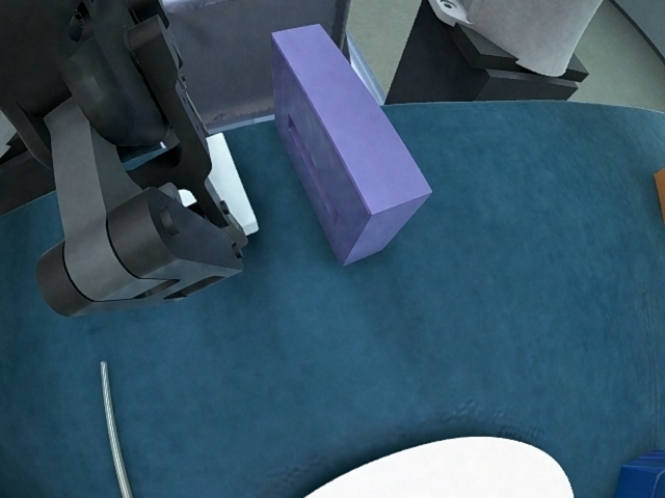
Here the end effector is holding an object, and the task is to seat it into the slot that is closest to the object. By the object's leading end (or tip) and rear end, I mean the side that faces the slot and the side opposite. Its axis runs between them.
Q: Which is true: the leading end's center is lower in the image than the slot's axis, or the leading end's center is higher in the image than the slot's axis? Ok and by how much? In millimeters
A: Higher, 6 mm

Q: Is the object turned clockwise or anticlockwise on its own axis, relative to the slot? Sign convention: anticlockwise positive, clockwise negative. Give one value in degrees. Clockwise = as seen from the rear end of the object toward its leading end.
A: 0.7

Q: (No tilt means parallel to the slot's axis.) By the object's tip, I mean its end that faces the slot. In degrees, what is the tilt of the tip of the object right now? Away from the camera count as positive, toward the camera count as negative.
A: +1.5°

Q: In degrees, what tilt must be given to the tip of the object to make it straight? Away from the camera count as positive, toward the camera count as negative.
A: -1.5°

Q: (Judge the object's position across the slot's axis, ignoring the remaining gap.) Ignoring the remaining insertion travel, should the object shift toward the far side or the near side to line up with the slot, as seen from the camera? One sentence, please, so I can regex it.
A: It should shift toward the near side.

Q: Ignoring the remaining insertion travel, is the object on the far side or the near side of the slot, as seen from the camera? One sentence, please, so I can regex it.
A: It is on the far side.

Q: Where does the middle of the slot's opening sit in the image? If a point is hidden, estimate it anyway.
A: [310, 166]

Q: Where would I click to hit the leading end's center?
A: [239, 178]

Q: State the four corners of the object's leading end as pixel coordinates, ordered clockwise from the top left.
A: [222, 131], [256, 221], [259, 230], [225, 144]

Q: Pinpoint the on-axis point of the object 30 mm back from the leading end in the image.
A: [183, 200]

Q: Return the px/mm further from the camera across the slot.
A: 0.5

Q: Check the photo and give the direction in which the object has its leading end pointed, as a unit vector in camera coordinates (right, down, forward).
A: [0.90, -0.37, 0.24]

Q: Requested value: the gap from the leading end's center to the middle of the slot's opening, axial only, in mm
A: 31 mm

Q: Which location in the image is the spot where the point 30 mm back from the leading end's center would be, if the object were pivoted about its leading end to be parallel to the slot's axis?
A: [183, 200]

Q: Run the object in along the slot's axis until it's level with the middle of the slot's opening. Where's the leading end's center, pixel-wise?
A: [296, 158]

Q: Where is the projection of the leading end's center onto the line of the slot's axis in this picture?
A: [244, 189]
